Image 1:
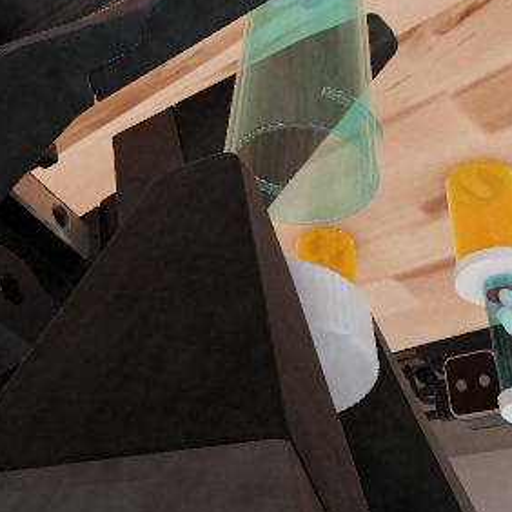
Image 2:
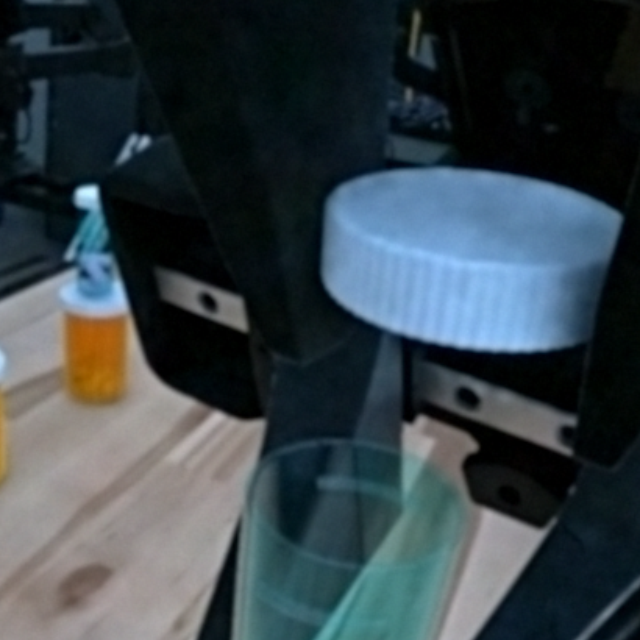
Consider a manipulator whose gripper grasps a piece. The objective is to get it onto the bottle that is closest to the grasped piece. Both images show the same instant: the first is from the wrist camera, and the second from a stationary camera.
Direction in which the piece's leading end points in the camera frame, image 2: [-0.04, 0.89, 0.45]
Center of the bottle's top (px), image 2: [357, 495]
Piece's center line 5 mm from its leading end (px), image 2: [480, 226]
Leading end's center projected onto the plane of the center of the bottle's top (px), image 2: [420, 513]
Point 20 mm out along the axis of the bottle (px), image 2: [391, 313]
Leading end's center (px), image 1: [251, 320]
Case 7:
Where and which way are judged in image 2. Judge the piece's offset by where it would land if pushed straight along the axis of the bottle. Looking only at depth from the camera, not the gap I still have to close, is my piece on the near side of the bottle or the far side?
It's on the near side.
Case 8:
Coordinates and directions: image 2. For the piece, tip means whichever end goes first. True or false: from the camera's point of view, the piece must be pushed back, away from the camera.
True
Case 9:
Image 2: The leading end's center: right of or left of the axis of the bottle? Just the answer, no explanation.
Right
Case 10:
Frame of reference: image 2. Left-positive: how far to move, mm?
6.6 mm
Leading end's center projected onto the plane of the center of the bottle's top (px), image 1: [268, 154]
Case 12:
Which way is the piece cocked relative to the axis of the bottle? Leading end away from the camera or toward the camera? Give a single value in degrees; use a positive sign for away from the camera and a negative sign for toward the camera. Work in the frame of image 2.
4
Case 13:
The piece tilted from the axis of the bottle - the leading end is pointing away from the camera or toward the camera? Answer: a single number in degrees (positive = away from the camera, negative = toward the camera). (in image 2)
4
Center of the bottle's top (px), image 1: [299, 179]
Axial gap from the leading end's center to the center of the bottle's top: 2.48 cm
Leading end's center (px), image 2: [474, 281]
